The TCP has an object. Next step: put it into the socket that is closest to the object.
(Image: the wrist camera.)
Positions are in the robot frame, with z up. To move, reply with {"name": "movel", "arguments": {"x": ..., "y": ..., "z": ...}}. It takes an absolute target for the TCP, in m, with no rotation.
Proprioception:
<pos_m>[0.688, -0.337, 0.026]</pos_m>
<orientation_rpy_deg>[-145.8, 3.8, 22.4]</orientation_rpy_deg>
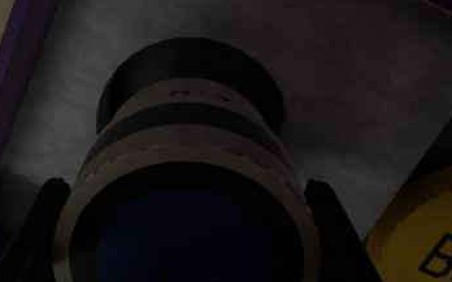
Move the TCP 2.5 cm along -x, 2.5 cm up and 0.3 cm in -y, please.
{"name": "movel", "arguments": {"x": 0.663, "y": -0.340, "z": 0.051}}
